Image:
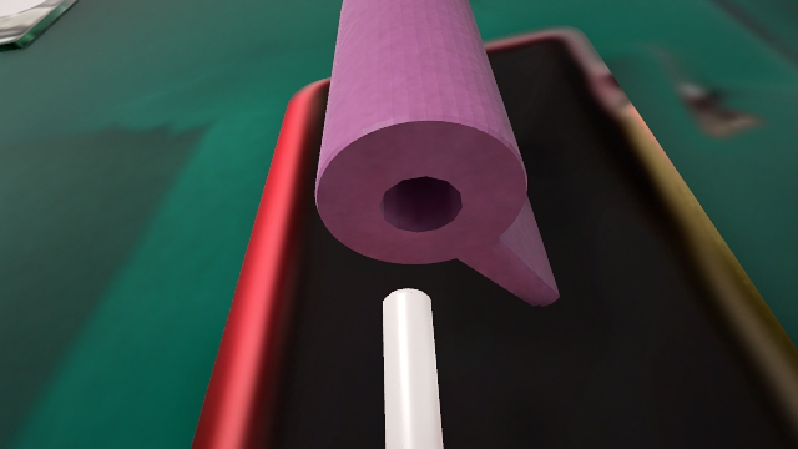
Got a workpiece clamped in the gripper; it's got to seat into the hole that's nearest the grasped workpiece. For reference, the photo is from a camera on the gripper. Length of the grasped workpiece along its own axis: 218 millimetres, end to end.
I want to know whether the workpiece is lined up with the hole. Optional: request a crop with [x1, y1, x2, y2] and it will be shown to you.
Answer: [260, 69, 640, 449]
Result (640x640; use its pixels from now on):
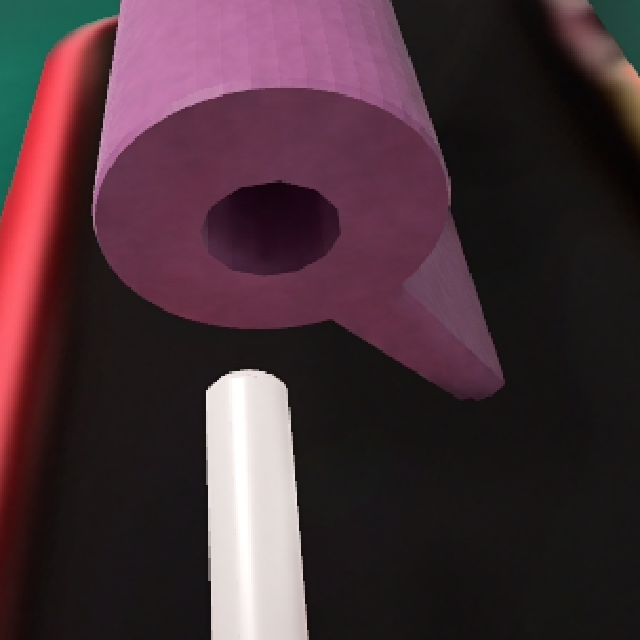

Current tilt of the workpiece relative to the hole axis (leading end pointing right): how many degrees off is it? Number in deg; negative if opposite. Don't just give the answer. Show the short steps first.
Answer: Leading end at (246, 380)
10 mm back along its center line: (256, 567)
If it were straight, that would be at (254, 561)
The difference has a component of 0.3 px right
At about 20.12 px/mm, that's 0.3 / 20.12 = 0.0 mm
Its back end leans asin(0.0 / 10) = 0° that way
So: 0

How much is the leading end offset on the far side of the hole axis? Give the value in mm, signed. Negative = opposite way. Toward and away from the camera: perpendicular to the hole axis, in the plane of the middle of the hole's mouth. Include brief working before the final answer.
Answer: Leading end at (246, 380), hole at (271, 232)
Gap along the axis ≈ 8.6 mm
Pushed straight in, it lands at (241, 266)
Its miss has a component of 31.9 px to the far side
Scale that way ≈ 10.05 px/mm
Offset = 31.9 / 10.05 = 3.2 mm
So: 3.2

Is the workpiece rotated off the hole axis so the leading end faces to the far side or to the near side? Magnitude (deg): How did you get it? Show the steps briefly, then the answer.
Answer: If it were straight, the workpiece would be seen about 61° from end-on
It's seen about 70° from end-on
Its back end leans 70 - 61 = 9° to the far side, so its leading end points to the near side
So: 9 degrees to the near side
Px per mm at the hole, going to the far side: 10.7
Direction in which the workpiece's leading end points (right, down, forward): [-0.04, -0.86, 0.50]
